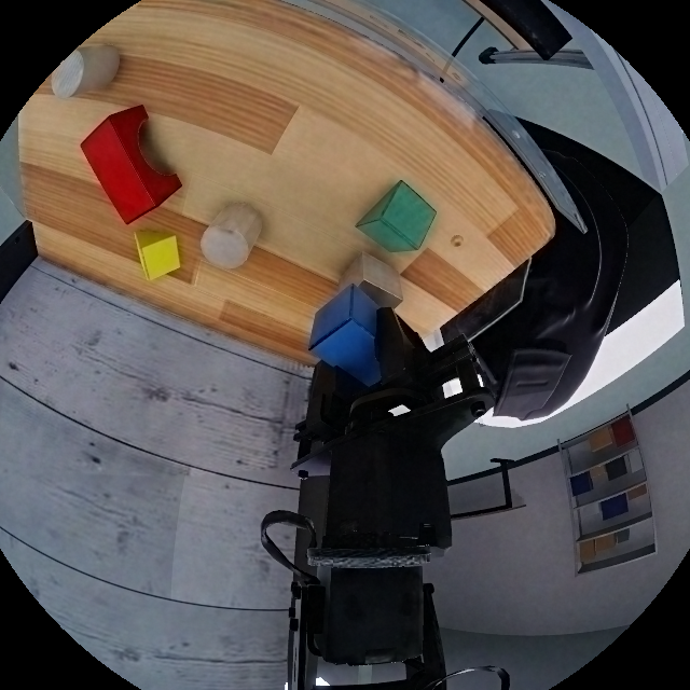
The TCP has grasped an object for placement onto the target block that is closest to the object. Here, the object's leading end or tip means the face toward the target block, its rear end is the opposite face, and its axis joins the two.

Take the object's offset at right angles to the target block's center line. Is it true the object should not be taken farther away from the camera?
Yes
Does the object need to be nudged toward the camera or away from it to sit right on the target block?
Toward it
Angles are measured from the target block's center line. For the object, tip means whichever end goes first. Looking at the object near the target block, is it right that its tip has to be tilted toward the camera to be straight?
Yes
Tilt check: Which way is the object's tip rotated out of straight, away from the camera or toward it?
The tip is rotated 8° away from the camera.
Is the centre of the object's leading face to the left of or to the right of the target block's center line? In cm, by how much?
0.01 cm right
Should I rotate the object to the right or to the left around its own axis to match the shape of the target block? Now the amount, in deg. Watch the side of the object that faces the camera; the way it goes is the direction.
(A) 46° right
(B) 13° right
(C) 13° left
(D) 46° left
C
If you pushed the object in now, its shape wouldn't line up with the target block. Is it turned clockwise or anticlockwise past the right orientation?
It's turned clockwise past it.
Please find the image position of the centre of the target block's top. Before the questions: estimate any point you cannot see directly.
(370, 305)
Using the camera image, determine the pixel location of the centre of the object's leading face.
(371, 329)
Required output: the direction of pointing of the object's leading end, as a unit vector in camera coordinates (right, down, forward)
[0.04, -0.70, 0.71]
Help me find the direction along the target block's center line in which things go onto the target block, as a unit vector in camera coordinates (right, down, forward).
[0.03, -0.80, 0.60]
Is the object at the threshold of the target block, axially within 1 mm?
No
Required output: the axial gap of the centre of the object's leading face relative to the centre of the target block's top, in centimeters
1.80
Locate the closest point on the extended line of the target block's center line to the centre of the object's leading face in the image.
(371, 328)
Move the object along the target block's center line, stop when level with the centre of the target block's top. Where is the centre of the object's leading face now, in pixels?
(370, 307)
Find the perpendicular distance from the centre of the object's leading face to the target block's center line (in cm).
0.16
